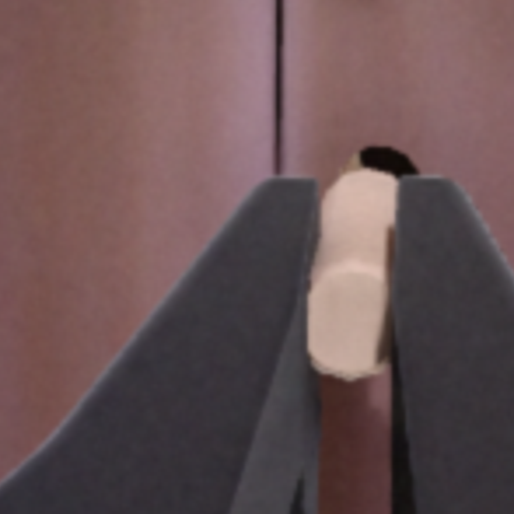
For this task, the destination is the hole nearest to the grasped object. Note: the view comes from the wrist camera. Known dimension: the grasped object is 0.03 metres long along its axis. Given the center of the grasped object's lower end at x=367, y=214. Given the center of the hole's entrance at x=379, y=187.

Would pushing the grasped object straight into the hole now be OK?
Not yet. Swing the grasped object's rear end 4° left and 4° toward the bottom of the picture, pivoting on its leading end. Shift the grasped object 0.7 mm toward the bottom of the picture. Then guide it straight in.

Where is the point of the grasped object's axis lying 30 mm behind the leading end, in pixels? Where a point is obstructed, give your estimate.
x=350, y=322

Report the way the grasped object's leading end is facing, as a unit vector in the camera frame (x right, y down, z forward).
[-0.06, 0.00, 1.00]

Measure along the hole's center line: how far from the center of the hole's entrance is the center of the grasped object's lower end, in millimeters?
Unclear when looking along the axis: roughly 6 to 21 mm. A look from the side would settle it.

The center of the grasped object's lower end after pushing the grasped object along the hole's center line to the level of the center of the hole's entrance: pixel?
x=384, y=176
